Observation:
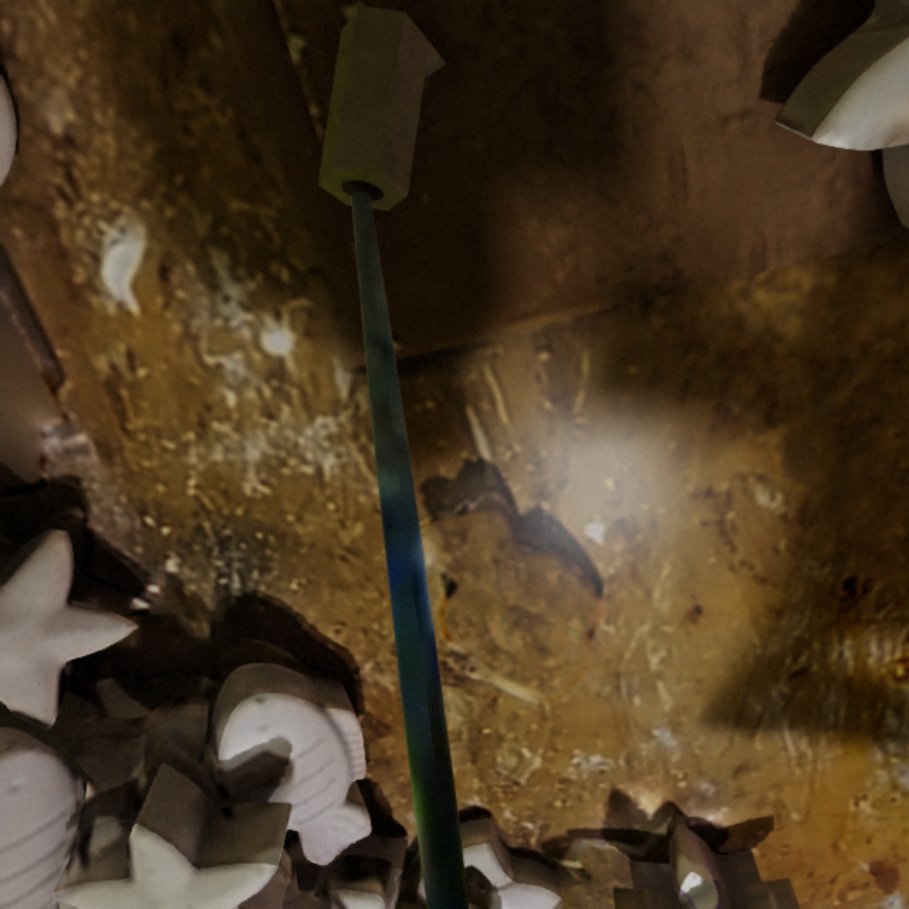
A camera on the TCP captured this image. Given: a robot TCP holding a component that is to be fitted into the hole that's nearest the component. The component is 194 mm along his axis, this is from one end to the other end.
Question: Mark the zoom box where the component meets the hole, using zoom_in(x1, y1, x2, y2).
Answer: zoom_in(230, 140, 490, 400)
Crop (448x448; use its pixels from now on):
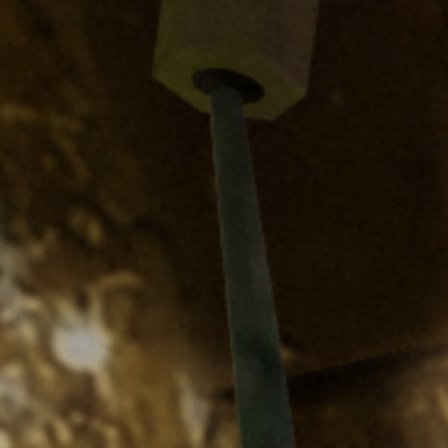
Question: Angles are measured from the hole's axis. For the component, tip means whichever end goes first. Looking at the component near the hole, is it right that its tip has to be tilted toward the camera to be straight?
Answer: Yes
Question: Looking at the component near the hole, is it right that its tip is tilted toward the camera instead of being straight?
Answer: No
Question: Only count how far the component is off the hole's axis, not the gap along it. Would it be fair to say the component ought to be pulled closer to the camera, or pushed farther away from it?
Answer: pushed
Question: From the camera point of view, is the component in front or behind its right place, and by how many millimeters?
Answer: In front, 2.1 mm
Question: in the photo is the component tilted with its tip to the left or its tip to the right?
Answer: left
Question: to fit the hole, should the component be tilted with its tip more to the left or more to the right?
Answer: right
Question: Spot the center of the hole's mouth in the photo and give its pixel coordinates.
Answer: (228, 86)
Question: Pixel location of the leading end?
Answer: (224, 96)
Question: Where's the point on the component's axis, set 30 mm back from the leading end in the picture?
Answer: (257, 359)
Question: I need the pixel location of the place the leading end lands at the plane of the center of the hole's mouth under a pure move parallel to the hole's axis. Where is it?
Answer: (227, 77)
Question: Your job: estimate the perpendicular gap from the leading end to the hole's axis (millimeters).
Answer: 2.1 mm
